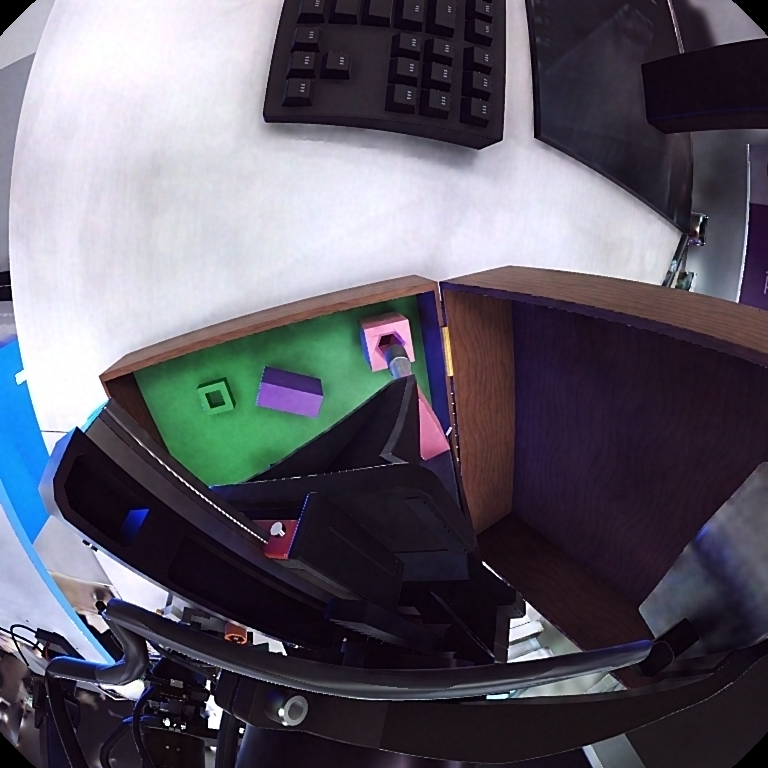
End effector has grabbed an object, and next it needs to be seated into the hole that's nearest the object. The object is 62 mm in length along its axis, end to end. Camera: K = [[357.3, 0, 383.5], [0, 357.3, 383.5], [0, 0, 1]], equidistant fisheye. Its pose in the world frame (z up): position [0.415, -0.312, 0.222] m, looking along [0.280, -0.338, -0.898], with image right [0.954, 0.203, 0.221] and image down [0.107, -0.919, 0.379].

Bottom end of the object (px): [395, 353]
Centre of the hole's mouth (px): [390, 346]
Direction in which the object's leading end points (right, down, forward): [-0.14, -0.54, 0.83]
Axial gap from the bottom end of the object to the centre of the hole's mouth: 21.1 mm
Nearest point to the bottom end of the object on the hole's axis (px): [399, 357]
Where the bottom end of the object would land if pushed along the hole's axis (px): [386, 342]
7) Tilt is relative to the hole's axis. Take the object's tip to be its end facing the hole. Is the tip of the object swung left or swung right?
It's swung right.
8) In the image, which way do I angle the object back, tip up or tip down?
Tip down
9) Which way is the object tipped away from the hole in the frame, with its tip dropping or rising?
rising
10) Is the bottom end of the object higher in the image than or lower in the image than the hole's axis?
Higher
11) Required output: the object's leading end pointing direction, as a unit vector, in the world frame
[0.04, 0.19, -0.98]
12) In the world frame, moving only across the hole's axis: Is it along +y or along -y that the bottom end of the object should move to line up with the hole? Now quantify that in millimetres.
1.6 mm -y
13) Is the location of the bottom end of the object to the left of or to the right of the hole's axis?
Left
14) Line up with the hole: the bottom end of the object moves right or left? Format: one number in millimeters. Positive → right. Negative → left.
2.4
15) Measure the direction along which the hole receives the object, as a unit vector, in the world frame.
[0.00, 0.00, -1.00]
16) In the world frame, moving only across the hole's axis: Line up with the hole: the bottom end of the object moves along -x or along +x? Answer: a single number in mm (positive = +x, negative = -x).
2.8
